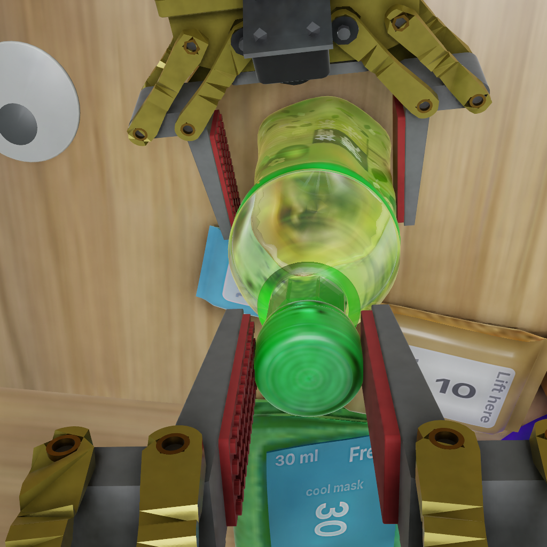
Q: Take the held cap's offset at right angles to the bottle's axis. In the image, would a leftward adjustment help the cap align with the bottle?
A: Yes
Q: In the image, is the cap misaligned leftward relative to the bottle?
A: No
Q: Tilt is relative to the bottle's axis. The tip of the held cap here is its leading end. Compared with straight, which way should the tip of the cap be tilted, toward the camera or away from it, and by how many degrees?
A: Away from the camera, 3°
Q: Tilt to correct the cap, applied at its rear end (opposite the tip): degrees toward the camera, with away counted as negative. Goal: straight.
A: 3°
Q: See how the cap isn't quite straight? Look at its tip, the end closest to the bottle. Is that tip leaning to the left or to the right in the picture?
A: Left
